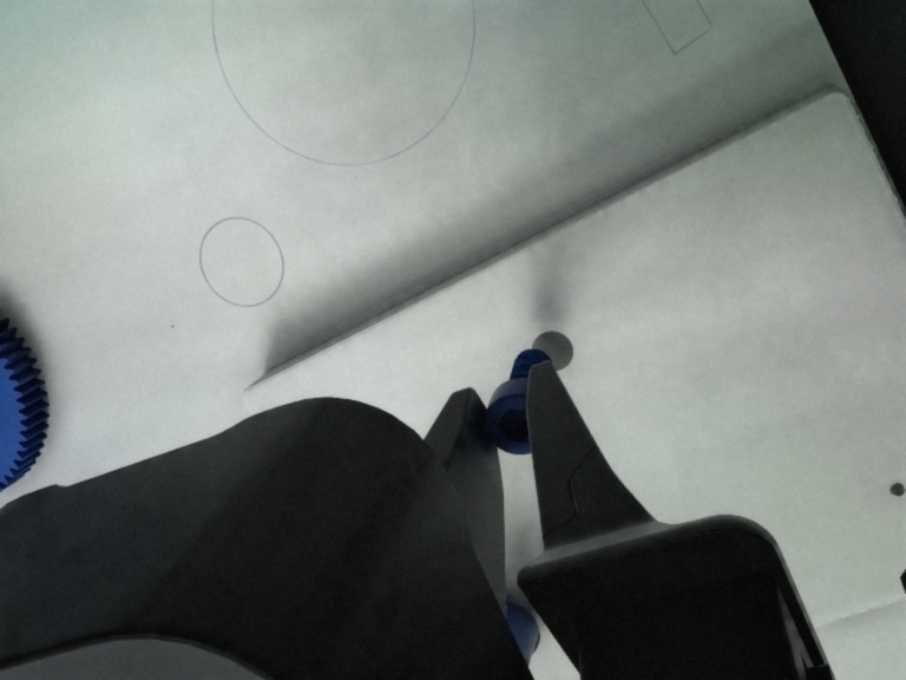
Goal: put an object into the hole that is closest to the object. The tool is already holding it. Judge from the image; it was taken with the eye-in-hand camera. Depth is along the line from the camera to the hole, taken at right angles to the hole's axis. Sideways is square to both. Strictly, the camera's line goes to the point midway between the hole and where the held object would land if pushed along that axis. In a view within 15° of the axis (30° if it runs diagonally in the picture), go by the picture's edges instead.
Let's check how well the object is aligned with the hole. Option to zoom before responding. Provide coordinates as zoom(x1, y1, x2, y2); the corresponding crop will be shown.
zoom(450, 300, 610, 460)
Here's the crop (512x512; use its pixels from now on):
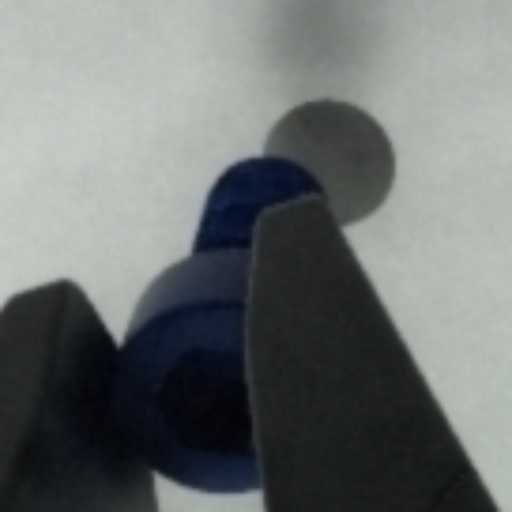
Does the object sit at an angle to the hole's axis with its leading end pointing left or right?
left
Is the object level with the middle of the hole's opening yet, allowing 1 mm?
no
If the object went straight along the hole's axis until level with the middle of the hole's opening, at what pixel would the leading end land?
[288, 172]
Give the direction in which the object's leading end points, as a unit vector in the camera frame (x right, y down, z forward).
[0.18, -0.36, 0.91]
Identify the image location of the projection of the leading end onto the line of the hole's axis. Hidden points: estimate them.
[309, 201]
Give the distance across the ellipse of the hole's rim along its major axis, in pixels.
131 px
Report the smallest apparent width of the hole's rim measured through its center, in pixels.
122 px
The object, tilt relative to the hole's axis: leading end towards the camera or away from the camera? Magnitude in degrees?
towards, 3°
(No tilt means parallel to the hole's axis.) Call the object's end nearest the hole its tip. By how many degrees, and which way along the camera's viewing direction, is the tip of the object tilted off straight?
3° toward the camera
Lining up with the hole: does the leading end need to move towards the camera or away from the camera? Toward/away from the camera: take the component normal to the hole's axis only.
towards
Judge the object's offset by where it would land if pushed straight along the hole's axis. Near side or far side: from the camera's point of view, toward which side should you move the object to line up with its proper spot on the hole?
Near side
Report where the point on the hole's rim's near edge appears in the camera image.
[357, 107]
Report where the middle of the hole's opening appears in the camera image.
[328, 163]
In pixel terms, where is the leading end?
[268, 210]
